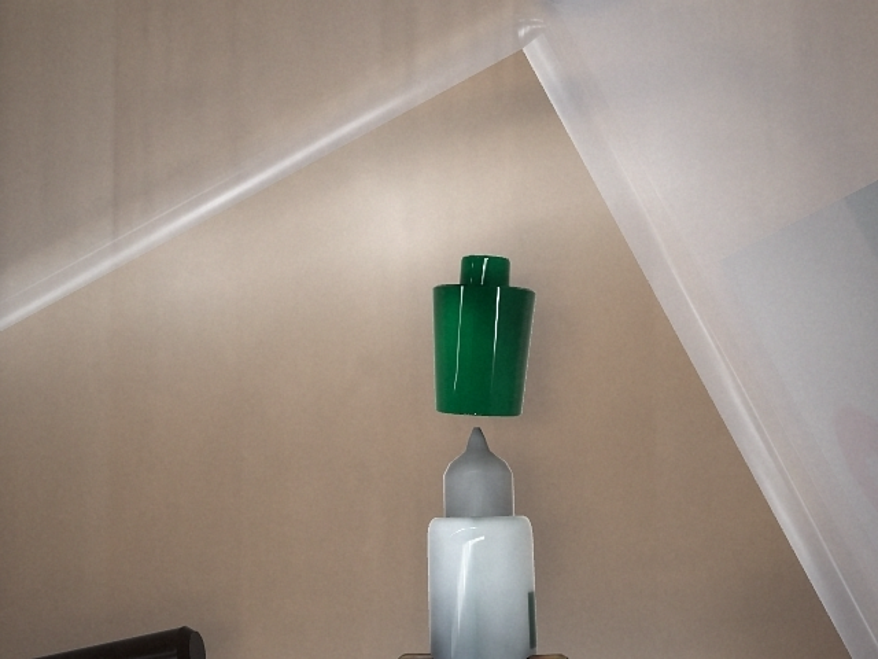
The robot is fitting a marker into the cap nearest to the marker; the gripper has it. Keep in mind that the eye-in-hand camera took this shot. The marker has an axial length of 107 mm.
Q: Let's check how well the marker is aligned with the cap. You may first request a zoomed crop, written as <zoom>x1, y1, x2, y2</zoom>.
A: <zoom>240, 249, 650, 659</zoom>
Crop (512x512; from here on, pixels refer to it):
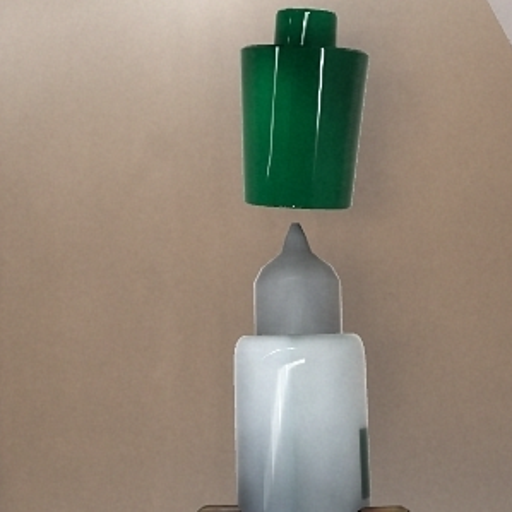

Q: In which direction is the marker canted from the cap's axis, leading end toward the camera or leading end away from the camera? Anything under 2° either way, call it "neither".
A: Away

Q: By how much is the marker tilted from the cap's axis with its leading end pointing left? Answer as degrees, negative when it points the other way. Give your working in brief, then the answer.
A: Leading end at (295, 223)
30 mm back along its center line: (302, 450)
If it were straight, that would be at (284, 443)
The difference has a component of 17.6 px right
At about 7.45 px/mm, that's 17.6 / 7.45 = 2.4 mm
Its back end leans asin(2.4 / 30) = 5° that way, so its leading end points left
So: 5

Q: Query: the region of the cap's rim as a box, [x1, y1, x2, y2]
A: [248, 202, 346, 209]

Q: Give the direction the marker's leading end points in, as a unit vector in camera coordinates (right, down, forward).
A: [-0.02, -0.98, 0.20]

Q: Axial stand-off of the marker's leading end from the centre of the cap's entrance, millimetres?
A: 2.3 mm

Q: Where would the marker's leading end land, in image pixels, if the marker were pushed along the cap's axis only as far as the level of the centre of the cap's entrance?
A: (296, 206)

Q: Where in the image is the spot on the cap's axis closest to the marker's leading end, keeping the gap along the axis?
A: (296, 222)
